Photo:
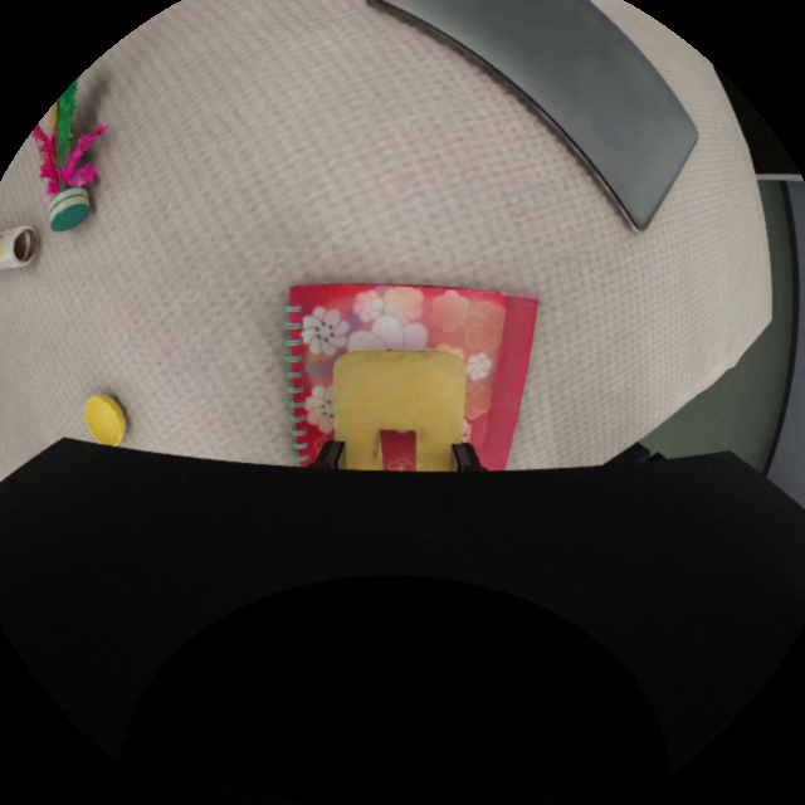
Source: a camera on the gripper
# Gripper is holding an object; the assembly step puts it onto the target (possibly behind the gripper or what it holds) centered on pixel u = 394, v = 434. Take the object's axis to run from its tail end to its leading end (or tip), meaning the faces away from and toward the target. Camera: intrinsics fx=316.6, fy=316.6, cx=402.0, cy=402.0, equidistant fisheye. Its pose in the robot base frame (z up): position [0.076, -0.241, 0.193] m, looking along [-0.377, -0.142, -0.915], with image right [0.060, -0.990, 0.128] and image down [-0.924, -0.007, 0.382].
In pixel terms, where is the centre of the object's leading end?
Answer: (399, 439)
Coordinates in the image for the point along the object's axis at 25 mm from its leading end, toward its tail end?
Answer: (398, 454)
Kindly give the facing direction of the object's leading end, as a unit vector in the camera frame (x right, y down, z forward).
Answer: [0.00, -0.21, 0.98]
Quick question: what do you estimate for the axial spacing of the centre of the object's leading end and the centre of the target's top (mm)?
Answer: 26 mm
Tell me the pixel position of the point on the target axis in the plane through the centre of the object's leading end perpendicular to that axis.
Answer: (399, 454)
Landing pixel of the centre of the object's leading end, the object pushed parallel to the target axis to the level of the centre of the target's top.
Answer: (394, 421)
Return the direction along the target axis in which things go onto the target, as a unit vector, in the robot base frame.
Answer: [0.00, 0.00, -1.00]
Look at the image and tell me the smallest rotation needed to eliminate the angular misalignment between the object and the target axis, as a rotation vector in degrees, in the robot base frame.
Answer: [8, -10, 0]
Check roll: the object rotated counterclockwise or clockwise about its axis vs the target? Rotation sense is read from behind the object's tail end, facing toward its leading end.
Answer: counterclockwise
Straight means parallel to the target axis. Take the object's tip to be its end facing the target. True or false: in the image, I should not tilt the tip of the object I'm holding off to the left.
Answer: False
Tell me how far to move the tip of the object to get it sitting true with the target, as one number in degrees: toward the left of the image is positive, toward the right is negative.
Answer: 5°
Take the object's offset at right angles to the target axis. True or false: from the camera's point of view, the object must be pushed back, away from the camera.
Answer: True
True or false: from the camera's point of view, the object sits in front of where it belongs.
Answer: True
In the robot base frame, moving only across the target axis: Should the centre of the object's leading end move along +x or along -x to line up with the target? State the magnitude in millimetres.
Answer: -x, 11 mm
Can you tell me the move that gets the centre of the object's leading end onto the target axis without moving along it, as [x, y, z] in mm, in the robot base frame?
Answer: [-10.6, -0.6, 0.0]
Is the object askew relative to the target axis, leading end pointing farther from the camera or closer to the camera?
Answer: farther
